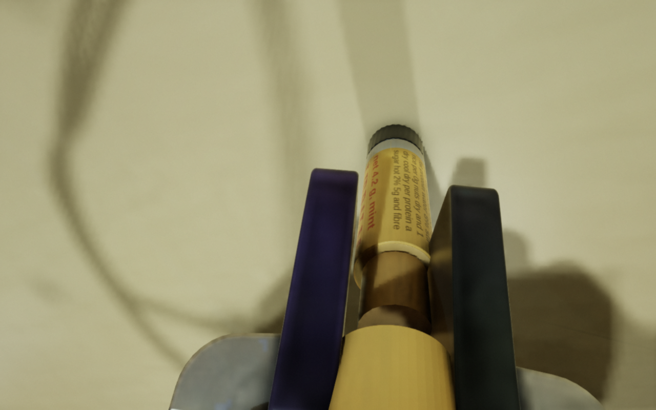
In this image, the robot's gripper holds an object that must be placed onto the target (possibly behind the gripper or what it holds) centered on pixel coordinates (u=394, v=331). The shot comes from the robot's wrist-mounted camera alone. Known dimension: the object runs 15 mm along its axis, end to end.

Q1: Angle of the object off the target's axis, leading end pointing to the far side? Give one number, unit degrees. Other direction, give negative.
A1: -3
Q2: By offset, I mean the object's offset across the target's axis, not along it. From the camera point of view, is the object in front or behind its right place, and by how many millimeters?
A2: In front, 6 mm
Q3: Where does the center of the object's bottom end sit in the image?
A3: (390, 362)
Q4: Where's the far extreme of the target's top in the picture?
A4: (394, 356)
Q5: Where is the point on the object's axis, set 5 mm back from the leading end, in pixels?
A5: (389, 398)
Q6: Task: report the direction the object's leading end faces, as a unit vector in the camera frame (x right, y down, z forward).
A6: [0.13, -0.58, 0.80]
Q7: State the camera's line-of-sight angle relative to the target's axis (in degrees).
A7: 48 degrees
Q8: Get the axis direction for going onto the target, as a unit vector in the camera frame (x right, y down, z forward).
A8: [0.12, -0.54, 0.83]
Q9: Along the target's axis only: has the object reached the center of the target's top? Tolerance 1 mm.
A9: no
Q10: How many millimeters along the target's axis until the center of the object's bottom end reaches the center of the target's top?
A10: 11 mm
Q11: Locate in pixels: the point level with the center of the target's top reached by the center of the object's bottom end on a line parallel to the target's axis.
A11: (391, 301)
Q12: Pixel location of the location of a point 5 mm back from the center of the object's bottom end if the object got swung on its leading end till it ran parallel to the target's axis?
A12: (390, 397)
